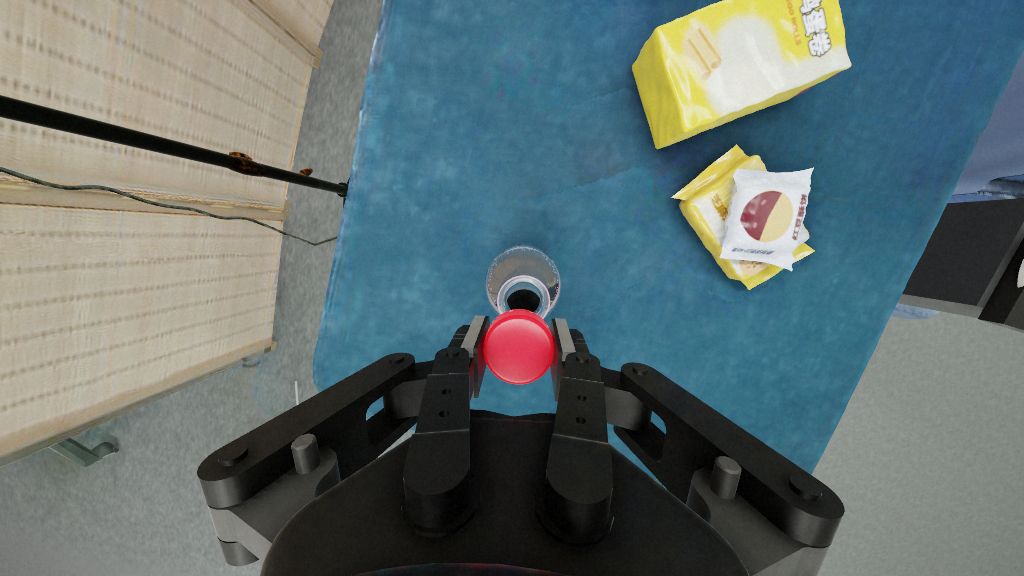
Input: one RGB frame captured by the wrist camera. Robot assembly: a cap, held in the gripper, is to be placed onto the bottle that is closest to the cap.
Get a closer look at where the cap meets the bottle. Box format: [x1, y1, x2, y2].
[470, 290, 600, 420]
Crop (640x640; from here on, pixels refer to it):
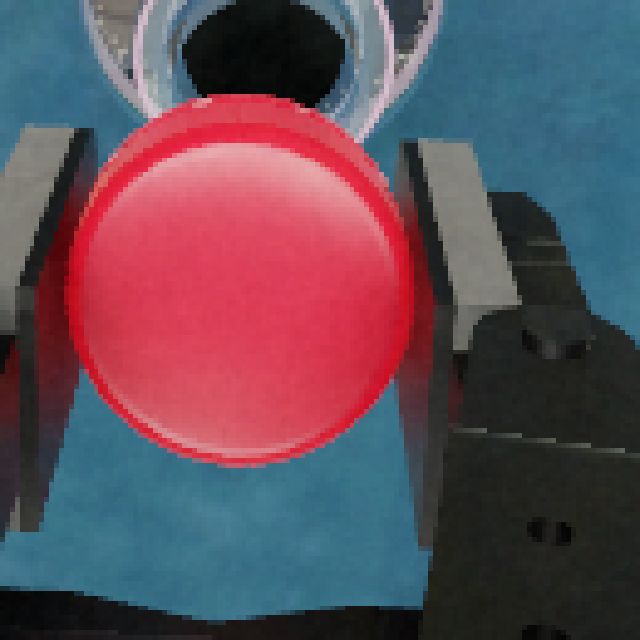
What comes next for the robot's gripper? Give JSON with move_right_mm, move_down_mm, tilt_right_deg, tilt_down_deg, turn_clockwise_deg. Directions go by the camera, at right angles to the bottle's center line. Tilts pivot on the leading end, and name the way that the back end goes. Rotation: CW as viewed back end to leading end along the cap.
{"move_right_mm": 2.4, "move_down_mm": -7.5, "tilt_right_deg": 0, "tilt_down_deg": 6, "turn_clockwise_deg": 0}
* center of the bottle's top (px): (265,87)
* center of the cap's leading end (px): (240,254)
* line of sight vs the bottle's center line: 13 deg
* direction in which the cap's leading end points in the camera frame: [0.03, -0.06, 1.00]
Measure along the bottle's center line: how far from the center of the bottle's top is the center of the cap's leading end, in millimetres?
Hard to tell from nearly end-on: probably 23 to 43 mm. A look from the side would help.
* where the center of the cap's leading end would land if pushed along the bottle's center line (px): (244,149)
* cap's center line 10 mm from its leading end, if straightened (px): (239,291)
